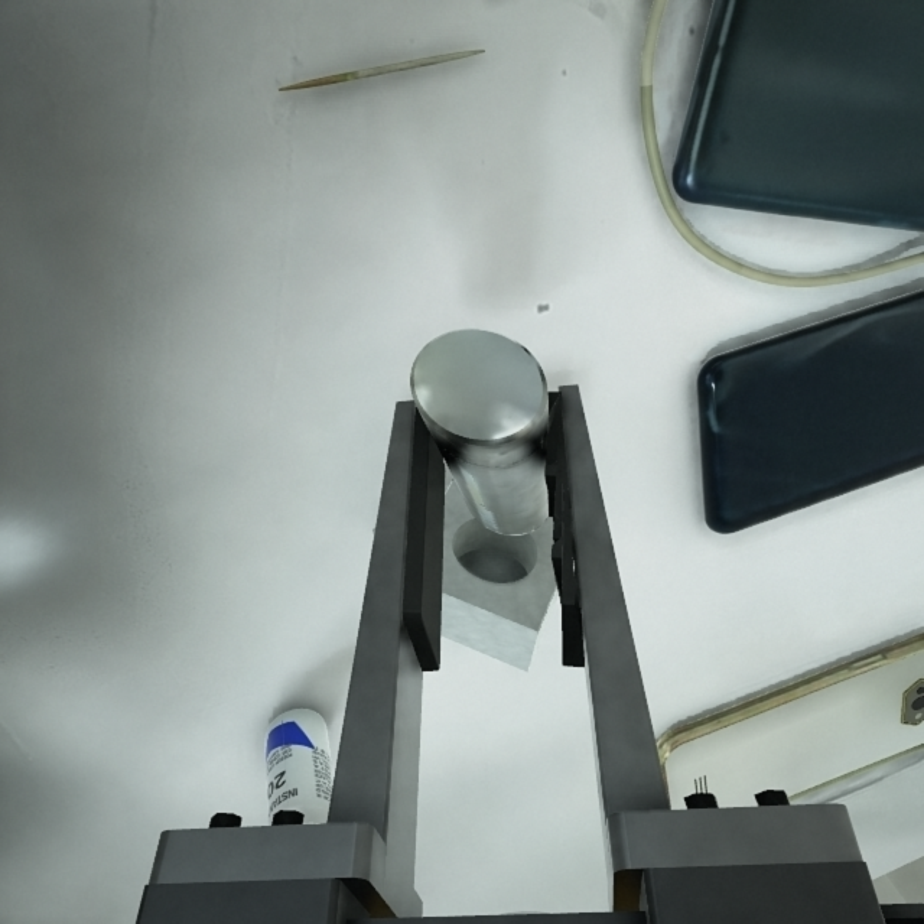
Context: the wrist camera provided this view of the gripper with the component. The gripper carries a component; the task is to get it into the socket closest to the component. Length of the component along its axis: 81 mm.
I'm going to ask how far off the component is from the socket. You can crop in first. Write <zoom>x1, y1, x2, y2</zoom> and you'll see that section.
<zoom>280, 190, 810, 720</zoom>
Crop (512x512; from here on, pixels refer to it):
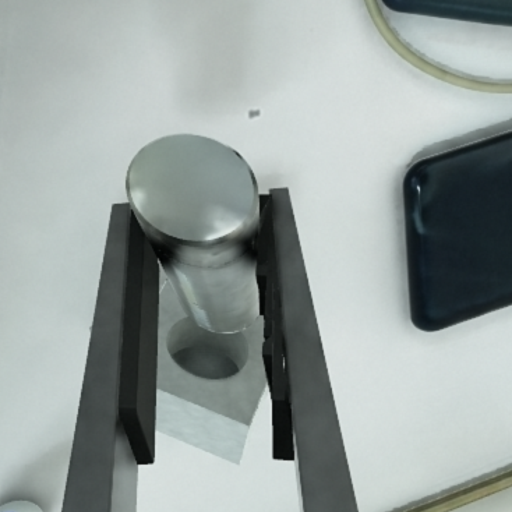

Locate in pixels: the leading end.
(220, 298)

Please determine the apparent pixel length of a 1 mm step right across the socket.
3.4

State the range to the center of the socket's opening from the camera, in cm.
22.9 cm

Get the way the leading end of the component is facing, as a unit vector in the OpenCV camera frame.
[0.10, 0.30, 0.95]

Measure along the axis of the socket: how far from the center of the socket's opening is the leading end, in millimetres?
23.7 mm

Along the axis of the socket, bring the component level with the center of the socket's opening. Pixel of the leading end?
(212, 344)

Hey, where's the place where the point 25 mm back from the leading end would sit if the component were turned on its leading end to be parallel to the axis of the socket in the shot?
(229, 238)

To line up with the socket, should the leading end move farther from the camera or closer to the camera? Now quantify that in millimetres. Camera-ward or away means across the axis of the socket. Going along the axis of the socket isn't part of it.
0.8 mm closer

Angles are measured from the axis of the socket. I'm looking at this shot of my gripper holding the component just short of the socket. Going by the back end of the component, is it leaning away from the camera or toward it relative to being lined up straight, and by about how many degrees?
Toward the camera, 22°

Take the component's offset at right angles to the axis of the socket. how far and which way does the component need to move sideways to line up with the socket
1.5 mm left

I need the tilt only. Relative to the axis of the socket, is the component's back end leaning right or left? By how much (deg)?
5° left

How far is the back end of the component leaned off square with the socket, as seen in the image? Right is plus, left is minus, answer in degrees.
-5°
